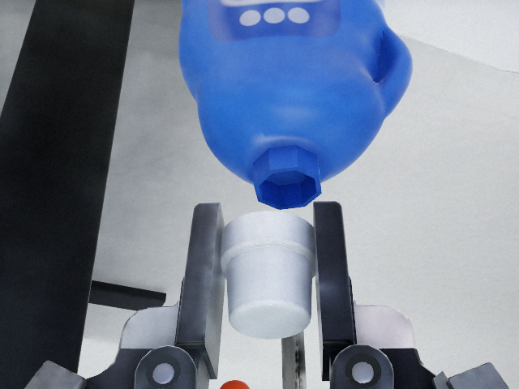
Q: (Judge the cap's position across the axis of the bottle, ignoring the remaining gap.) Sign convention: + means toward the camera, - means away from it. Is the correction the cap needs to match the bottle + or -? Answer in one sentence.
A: The correction is -.
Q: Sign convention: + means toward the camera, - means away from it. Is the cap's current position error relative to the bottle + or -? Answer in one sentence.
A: The error is +.
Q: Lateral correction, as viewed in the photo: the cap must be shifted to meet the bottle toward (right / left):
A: Right
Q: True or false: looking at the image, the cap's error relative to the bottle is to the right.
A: False
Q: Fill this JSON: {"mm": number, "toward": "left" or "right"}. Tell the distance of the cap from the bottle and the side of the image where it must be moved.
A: {"mm": 5.8, "toward": "right"}
